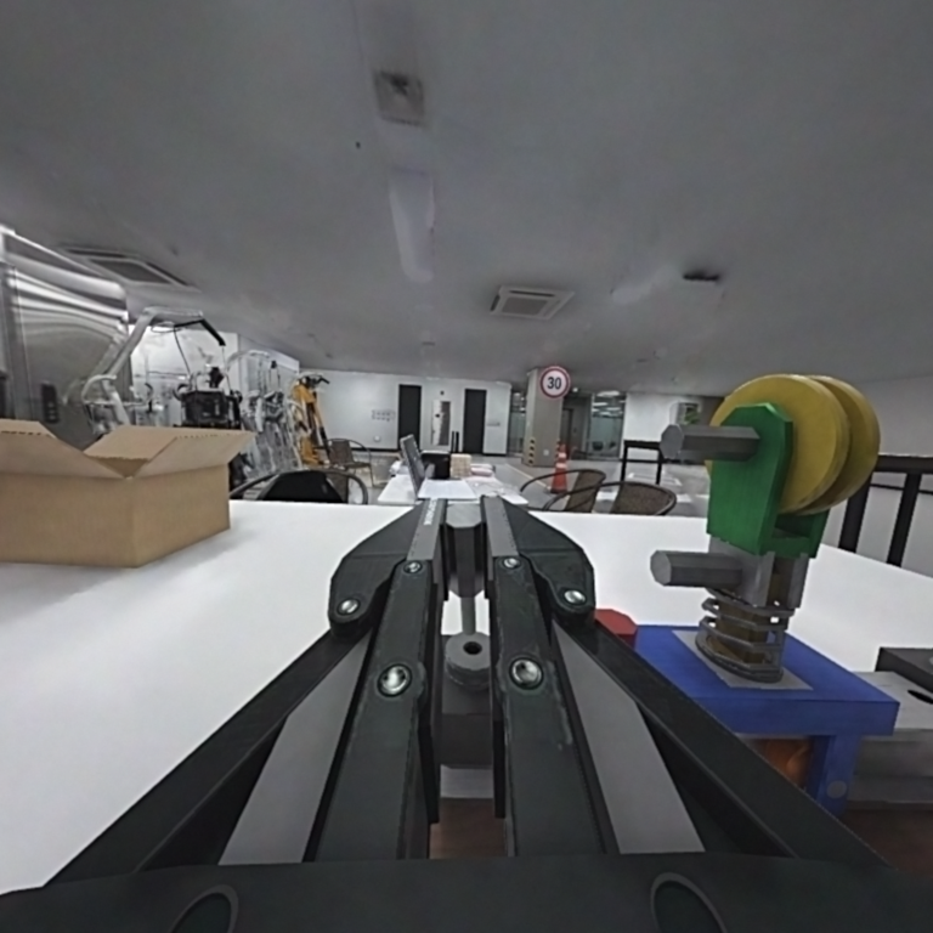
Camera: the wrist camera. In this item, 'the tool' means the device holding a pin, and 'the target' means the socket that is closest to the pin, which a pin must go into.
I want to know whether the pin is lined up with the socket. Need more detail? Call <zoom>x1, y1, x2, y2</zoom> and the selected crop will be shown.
<zoom>350, 520, 550, 720</zoom>
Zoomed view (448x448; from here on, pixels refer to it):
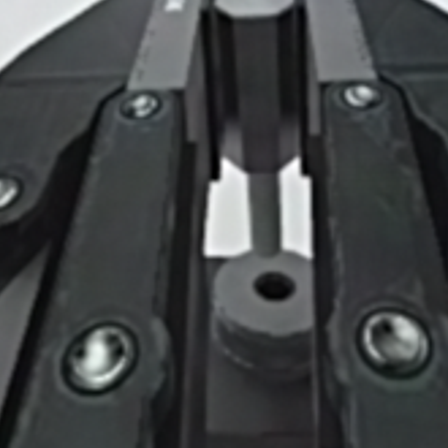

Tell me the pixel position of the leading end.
(266, 246)

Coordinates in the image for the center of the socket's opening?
(274, 286)

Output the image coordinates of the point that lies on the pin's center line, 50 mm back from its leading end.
(255, 20)

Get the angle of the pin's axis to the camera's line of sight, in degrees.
36.6 degrees

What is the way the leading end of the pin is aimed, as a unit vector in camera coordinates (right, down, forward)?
[0.04, 0.91, 0.42]

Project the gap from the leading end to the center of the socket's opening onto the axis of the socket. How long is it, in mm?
14.8 mm

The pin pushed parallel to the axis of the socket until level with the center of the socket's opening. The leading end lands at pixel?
(262, 321)

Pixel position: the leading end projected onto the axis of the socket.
(278, 216)

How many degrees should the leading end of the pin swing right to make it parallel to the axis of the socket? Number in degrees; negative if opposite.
-3.9

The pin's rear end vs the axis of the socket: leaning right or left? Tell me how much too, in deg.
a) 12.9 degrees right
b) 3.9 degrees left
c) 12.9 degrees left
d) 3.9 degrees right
b

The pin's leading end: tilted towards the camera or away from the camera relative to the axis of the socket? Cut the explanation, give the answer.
Away

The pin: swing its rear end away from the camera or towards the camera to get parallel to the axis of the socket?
Away

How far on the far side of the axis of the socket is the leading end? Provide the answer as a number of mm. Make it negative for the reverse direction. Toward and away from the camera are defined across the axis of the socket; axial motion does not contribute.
-9.2
